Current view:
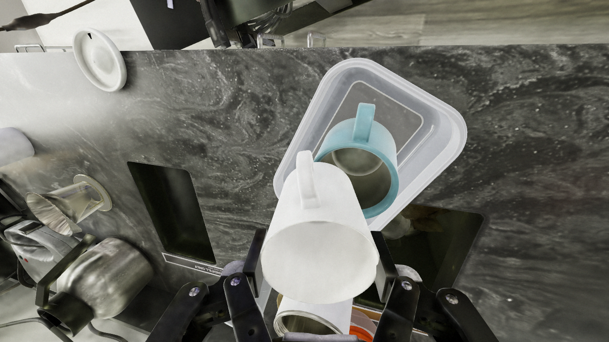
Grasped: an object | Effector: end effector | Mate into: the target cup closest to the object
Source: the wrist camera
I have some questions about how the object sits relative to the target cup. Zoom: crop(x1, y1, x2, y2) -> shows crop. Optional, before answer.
crop(240, 90, 460, 310)
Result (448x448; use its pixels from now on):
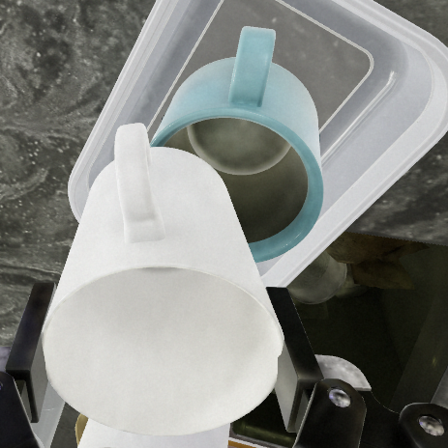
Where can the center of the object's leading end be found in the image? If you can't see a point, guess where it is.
(158, 210)
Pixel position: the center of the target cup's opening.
(225, 193)
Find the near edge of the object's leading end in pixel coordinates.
(174, 147)
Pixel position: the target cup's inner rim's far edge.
(203, 254)
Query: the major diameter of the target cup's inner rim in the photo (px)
171
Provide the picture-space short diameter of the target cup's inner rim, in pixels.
141
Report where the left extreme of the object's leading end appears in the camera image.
(88, 196)
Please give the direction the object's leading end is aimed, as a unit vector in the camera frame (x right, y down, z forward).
[0.04, -0.45, 0.89]
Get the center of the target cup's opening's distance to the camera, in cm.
20.9 cm
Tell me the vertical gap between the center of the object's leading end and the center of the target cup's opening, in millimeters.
8.7
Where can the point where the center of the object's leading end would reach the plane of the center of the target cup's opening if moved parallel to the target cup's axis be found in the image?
(162, 200)
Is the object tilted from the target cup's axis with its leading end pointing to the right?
no
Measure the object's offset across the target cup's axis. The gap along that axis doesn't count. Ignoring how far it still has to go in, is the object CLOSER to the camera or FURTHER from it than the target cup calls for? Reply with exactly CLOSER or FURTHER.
FURTHER
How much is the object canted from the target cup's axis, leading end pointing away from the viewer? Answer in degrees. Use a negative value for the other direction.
+5
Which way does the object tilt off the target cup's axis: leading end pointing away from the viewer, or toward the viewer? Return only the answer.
away
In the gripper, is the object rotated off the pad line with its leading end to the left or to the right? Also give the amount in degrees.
0 degrees
